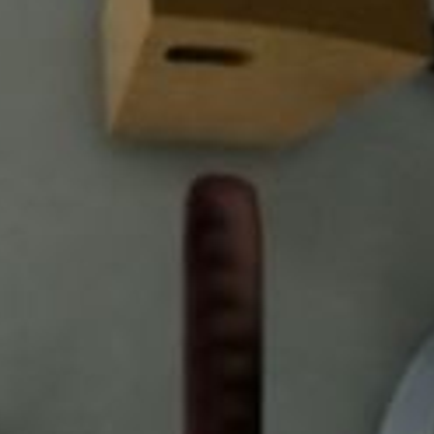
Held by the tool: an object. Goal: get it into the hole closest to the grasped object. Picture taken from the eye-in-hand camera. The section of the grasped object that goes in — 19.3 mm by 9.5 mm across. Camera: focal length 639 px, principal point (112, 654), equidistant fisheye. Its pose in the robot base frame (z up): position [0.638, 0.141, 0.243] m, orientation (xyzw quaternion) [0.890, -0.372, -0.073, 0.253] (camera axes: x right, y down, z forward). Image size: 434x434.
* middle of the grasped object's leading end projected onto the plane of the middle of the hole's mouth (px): (212, 56)

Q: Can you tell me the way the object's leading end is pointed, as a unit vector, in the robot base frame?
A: [0.67, 0.73, -0.09]

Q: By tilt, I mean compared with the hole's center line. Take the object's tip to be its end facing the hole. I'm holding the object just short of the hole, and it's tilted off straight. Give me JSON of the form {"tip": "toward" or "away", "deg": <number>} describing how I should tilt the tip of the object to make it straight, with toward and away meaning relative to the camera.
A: {"tip": "toward", "deg": 5}

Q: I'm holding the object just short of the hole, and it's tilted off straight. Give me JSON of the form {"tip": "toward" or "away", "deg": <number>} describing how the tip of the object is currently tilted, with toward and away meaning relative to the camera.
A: {"tip": "away", "deg": 5}
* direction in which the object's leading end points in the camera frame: [-0.04, -0.90, -0.43]
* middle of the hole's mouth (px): (210, 56)
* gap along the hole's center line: 33 mm

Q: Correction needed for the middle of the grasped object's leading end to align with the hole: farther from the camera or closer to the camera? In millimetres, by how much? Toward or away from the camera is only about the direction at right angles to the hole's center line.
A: Unclear from this view: somewhere between 9 mm closer and 2 mm farther. I'd look again from closer, or from another side.
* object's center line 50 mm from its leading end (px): (225, 376)
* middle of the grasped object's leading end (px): (218, 177)

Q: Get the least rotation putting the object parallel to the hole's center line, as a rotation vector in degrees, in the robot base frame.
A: [4, -4, 1]
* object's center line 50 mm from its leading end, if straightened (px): (223, 375)
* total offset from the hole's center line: 0 mm
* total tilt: 5°
